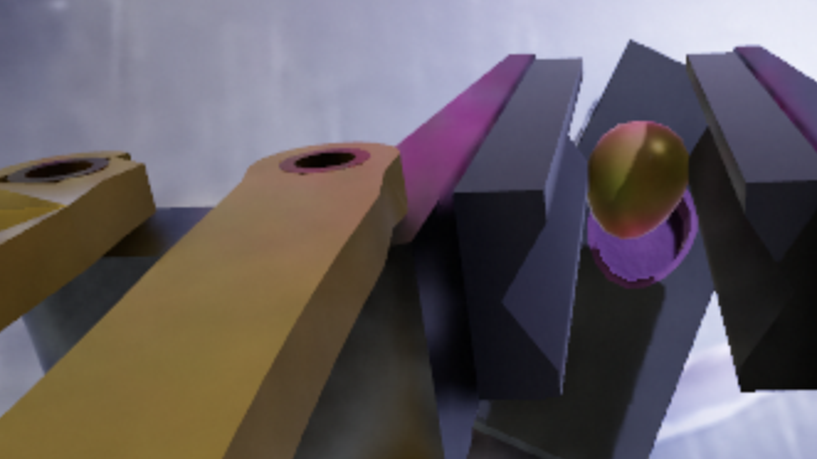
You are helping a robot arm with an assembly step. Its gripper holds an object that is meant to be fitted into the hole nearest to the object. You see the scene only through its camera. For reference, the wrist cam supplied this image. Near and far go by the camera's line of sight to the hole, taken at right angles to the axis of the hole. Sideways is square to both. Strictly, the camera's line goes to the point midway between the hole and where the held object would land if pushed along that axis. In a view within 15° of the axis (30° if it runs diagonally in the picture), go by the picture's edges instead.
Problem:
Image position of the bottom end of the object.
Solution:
(635, 183)

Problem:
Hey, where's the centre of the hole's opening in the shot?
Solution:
(643, 228)

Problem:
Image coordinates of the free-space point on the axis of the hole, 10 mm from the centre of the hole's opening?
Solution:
(653, 210)

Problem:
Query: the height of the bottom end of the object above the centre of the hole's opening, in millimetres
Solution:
22 mm

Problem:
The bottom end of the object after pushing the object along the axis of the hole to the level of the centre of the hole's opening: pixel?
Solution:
(614, 227)

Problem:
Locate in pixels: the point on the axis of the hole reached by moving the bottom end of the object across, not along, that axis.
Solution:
(668, 184)

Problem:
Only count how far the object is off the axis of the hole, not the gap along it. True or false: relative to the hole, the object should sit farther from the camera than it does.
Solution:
True

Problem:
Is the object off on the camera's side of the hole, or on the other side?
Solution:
the camera's side

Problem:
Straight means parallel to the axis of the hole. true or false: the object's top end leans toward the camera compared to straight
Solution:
true

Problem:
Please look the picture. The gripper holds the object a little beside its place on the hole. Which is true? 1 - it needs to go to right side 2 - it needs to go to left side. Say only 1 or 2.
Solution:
1

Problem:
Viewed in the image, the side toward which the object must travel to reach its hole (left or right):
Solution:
Right
